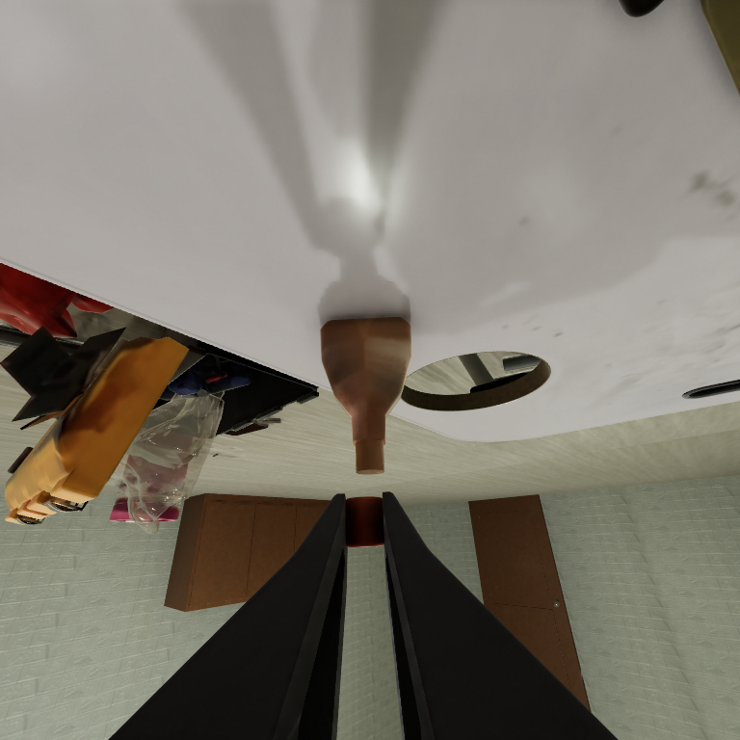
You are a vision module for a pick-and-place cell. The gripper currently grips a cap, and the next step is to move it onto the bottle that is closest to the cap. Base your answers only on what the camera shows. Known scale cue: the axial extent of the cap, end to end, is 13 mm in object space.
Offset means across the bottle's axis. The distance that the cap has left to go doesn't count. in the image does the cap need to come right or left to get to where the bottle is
right
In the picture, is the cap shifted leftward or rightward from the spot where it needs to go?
It's shifted leftward.
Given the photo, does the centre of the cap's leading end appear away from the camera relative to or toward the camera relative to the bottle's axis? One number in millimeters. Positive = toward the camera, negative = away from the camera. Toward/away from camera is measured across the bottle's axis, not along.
-1.7
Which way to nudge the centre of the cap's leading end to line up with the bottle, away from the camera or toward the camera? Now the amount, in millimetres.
toward, 1.7 mm
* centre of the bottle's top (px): (370, 472)
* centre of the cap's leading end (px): (364, 498)
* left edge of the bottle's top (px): (355, 472)
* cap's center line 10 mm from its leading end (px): (365, 533)
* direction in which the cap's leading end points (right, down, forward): [-0.04, -0.89, 0.45]
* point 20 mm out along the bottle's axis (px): (372, 542)
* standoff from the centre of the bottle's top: 7.6 mm
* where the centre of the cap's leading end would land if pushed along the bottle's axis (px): (363, 473)
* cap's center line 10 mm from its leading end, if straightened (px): (364, 533)
